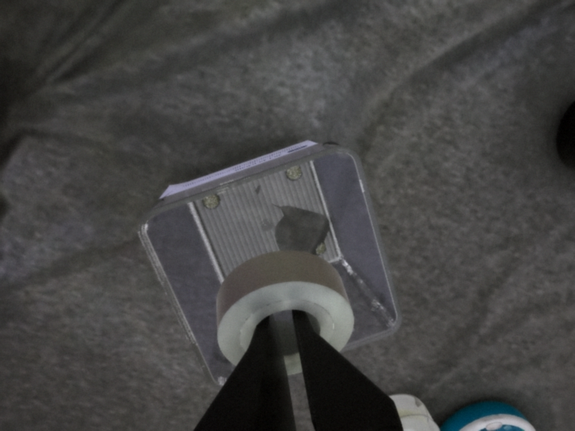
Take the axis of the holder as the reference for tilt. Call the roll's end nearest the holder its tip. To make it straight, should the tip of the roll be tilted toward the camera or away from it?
The tip should be tilted 17° away from the camera.
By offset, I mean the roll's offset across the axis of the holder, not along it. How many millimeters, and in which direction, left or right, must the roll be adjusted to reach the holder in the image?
2.0 mm, right
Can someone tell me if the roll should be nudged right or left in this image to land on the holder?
It should be nudged right.
